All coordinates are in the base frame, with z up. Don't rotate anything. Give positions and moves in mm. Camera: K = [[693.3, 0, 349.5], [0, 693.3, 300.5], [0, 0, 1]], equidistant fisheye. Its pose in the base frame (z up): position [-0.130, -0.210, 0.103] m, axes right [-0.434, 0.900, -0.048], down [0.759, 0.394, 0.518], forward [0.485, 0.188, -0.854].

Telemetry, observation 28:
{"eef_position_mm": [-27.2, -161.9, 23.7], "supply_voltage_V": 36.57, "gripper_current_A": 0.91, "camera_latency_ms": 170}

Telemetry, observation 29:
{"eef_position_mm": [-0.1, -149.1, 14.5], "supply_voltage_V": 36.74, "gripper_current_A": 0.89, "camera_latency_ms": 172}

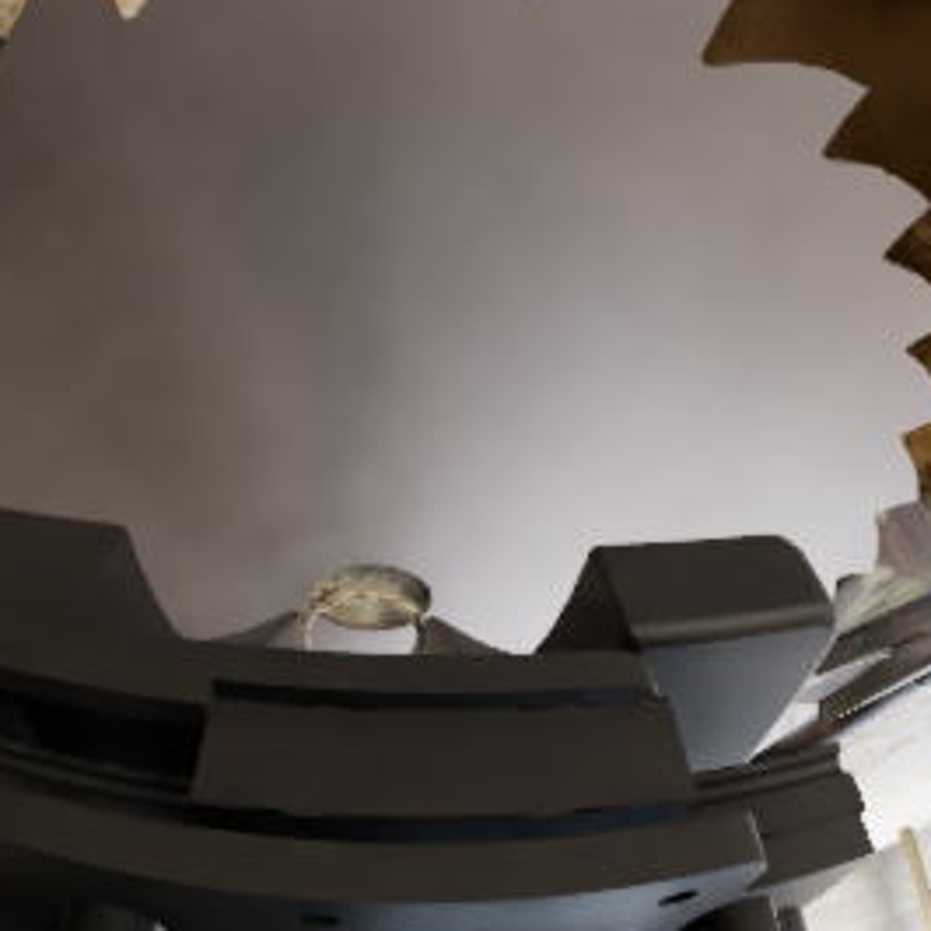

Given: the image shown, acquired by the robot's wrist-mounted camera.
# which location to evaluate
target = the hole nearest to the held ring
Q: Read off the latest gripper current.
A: 0.89 A
